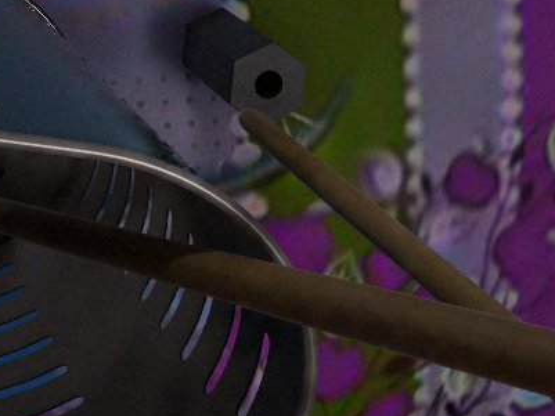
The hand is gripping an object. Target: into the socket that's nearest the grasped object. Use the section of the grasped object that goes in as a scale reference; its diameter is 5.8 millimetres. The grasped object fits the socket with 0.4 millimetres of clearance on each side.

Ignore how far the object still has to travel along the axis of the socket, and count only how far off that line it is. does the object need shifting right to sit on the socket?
yes
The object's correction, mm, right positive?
10.9 mm
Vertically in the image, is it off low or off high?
Low
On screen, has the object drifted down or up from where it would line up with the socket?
Down
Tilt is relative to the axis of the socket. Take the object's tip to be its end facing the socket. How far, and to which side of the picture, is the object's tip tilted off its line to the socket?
6° to the left
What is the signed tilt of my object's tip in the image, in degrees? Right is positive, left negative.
-6°
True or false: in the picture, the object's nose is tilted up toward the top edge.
True
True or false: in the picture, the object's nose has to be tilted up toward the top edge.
False
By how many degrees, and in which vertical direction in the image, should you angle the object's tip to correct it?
6° down
